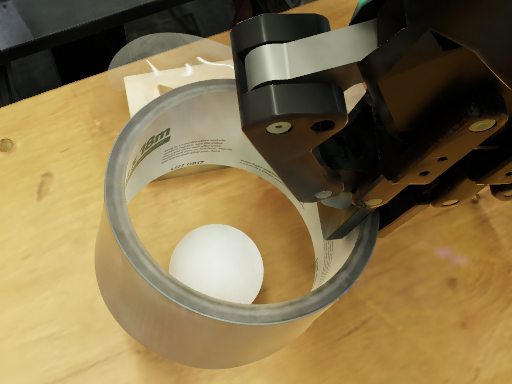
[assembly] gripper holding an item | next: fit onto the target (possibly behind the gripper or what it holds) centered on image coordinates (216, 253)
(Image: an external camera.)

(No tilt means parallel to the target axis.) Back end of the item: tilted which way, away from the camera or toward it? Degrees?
Away from the camera, 3°

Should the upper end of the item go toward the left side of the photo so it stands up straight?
Yes

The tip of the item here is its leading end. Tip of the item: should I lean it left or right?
Right.

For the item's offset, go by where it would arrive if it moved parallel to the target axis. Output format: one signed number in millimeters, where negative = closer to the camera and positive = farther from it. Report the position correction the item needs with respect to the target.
5

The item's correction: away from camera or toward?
Away from the camera.
